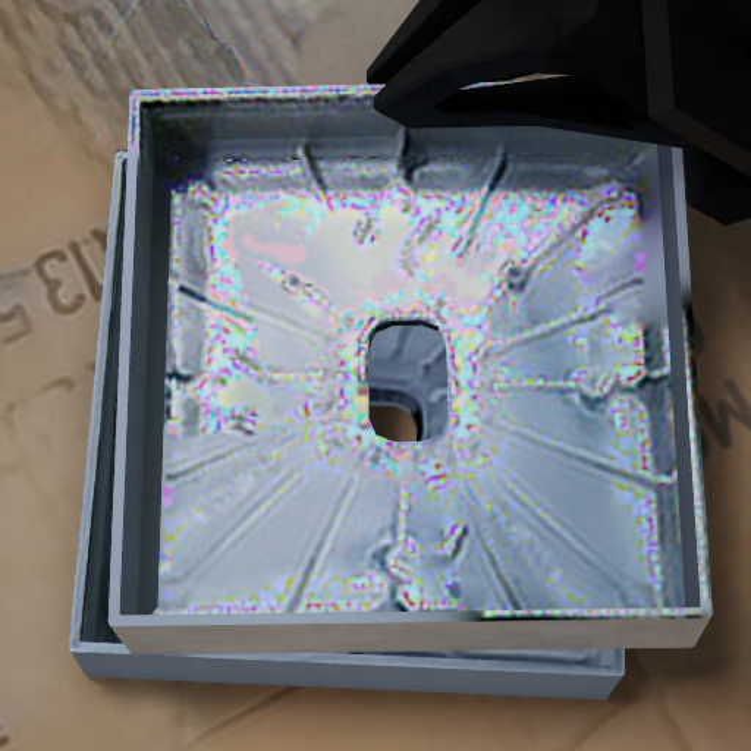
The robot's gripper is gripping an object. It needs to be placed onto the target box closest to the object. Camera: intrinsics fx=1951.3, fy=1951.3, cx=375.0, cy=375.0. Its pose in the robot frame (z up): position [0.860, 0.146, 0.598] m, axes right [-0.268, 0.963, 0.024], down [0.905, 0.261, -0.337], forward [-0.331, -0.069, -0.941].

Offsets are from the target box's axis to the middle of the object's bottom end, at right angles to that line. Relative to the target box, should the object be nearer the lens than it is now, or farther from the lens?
Nearer
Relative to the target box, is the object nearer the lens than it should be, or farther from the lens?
Farther
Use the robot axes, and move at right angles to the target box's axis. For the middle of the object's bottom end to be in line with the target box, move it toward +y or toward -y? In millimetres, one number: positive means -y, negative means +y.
11.0
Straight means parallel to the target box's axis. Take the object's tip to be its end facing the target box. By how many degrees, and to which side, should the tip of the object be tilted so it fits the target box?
4° to the left
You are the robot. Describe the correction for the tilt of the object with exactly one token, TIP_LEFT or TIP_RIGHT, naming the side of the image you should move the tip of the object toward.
TIP_LEFT
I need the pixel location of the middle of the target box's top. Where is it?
[359, 400]
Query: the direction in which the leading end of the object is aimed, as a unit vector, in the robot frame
[-0.02, 0.06, -1.00]
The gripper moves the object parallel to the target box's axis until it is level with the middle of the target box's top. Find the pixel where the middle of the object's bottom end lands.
[406, 396]
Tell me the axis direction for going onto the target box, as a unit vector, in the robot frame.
[0.00, 0.00, -1.00]
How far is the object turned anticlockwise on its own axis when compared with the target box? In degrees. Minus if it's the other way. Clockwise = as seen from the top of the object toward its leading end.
3
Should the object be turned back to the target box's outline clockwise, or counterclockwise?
clockwise
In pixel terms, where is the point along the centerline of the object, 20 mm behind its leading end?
[405, 356]
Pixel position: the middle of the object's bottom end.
[408, 385]
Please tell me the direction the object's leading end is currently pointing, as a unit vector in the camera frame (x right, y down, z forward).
[0.04, 0.34, 0.94]
